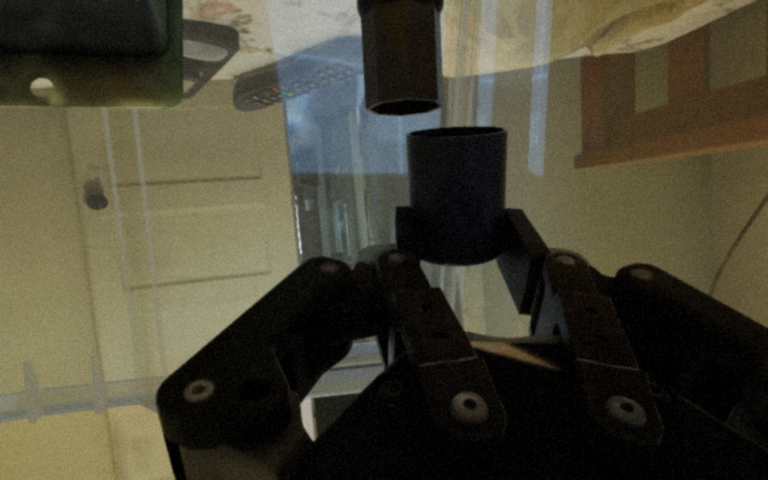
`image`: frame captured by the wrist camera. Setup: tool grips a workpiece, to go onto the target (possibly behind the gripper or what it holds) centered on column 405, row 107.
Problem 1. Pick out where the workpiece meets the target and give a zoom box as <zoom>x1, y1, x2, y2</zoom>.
<zoom>290, 0, 640, 350</zoom>
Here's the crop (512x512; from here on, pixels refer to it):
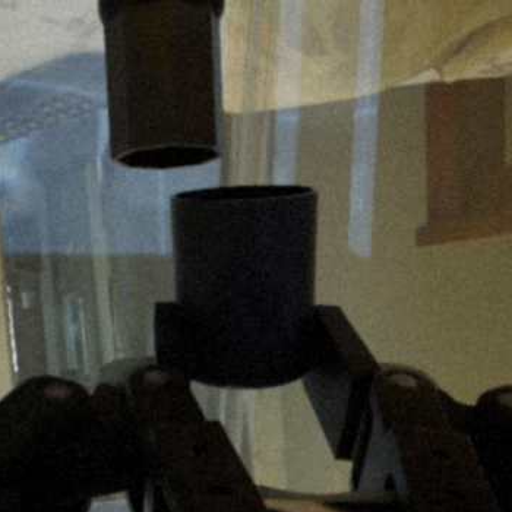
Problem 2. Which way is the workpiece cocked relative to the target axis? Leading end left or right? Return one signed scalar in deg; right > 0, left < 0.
+1
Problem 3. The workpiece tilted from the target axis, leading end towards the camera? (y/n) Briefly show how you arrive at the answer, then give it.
If it were straight, the workpiece would be seen about 81° from end-on
It's seen about 96° from end-on
Its rear end leans 96 - 81 = 15° away from the camera, so its leading end points towards the camera
Answer: Yes
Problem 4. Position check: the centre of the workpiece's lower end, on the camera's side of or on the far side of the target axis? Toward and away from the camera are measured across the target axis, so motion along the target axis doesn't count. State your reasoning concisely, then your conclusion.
Leading end at (242,192), target at (168,157)
Gap along the axis ≈ 11.5 mm
Pushed straight on, it lands at (240,142)
Its miss has a component of 9.6 px towards the camera
Scale that way ≈ 0.91 px/mm
Offset = 9.6 / 0.91 = 10.5 mm
Answer: Camera's side
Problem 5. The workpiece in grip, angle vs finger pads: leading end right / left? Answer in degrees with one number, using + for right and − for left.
-5
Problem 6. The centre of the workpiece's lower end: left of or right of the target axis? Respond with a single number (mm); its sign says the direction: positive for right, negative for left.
+17.6
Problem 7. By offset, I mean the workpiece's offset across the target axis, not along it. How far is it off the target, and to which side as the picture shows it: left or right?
17.6 mm to the right
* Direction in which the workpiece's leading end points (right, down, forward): [-0.06, -0.95, -0.32]
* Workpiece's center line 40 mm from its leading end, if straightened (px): (249,361)
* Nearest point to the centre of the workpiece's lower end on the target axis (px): (170,204)
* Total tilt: 14°
